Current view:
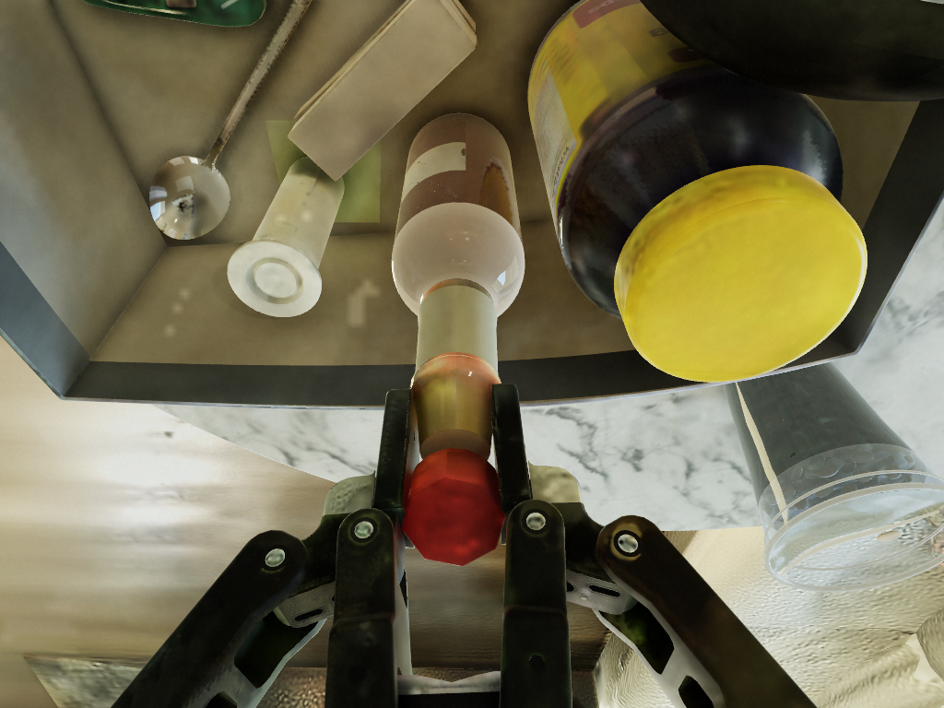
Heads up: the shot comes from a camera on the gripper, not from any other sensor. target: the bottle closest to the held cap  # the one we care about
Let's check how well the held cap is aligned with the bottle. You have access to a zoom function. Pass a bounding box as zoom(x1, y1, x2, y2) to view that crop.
zoom(350, 390, 550, 590)
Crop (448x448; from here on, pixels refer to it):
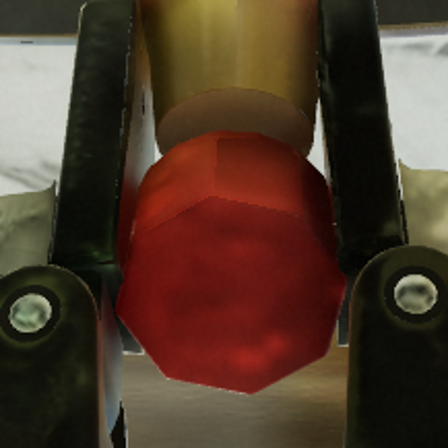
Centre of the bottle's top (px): [234, 140]
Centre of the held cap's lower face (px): [234, 224]
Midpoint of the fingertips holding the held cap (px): [232, 37]
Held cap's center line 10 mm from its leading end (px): [232, 273]
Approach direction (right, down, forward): [-0.01, -0.67, 0.75]
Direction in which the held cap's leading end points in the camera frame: [-0.01, -0.30, 0.95]
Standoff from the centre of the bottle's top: 6.6 mm
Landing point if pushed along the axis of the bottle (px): [235, 176]
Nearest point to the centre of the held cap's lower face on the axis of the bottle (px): [233, 187]
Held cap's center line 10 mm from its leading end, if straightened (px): [233, 301]

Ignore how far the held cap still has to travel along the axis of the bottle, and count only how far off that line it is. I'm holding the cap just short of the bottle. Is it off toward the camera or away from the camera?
It's off away from the camera.

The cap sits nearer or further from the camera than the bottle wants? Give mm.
Further, 6.7 mm.

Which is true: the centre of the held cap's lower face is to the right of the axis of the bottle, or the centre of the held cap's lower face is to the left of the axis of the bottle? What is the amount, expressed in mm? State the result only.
Right, 0.1 mm

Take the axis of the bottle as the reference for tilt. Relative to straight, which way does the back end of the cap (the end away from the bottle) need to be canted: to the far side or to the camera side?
Far side
